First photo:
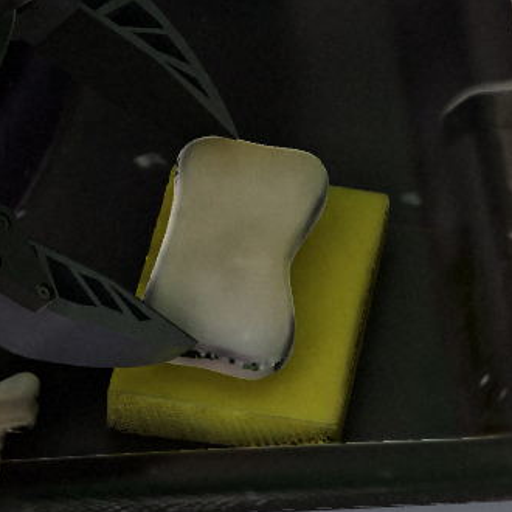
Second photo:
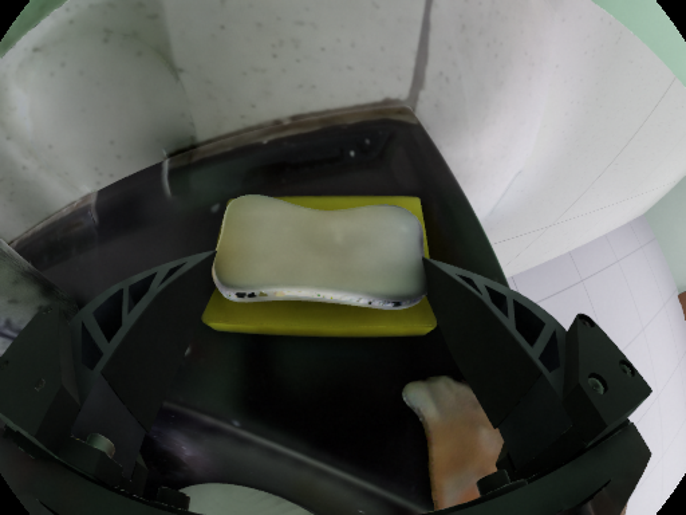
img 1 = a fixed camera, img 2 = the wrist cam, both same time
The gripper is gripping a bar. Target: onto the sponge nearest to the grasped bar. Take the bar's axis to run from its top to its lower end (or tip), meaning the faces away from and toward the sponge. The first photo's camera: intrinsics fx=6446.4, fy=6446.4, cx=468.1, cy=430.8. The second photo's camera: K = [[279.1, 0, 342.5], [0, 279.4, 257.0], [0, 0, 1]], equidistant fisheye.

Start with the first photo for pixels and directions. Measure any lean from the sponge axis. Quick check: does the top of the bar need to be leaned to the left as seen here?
Yes.
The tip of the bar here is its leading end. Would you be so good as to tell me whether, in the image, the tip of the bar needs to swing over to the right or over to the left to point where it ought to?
It needs to swing 3° over to the right.
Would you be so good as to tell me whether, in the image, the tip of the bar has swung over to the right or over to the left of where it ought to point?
It has swung 3° over to the left.
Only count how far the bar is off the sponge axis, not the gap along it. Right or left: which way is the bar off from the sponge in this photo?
It's off to the left.
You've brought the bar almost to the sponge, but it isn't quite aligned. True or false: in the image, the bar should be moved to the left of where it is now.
False
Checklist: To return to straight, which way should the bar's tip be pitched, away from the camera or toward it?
The tip should be pitched 6° toward the camera.
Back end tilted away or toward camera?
toward
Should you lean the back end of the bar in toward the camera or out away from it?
away
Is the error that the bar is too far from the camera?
No
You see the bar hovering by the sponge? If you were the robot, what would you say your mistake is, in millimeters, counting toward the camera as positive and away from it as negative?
+2.3 mm
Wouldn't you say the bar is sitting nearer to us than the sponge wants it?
Yes
